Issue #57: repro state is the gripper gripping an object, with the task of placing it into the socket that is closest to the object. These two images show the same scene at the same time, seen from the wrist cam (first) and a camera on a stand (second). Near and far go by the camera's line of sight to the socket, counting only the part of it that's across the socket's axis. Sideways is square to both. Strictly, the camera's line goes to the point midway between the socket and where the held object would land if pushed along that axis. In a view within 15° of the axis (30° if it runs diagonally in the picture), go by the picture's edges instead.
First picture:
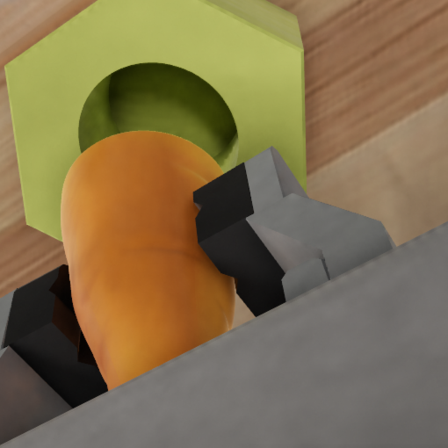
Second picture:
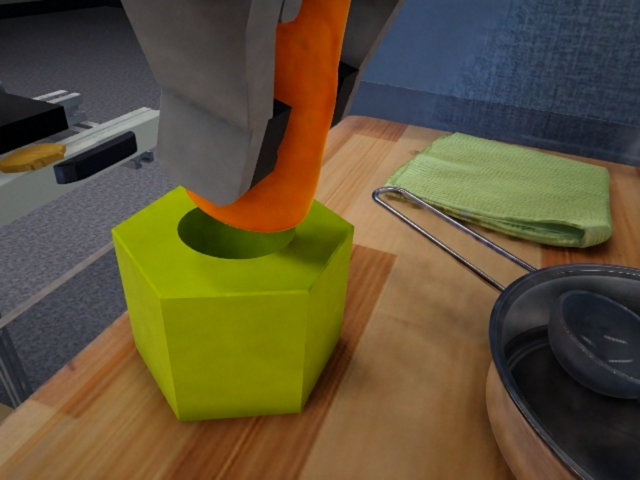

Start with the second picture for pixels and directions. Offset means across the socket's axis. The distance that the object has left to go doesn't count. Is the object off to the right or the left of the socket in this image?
The right

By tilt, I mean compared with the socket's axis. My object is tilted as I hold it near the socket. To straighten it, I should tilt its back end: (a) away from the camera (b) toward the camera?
a

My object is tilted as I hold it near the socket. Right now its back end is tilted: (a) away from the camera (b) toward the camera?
b

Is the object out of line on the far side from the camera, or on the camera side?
On the camera side, 7 mm.

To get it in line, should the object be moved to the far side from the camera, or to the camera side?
To the far side from the camera, 7 mm.

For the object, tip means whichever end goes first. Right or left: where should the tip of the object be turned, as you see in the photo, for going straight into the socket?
right

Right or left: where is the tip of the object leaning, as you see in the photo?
left

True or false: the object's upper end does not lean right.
false
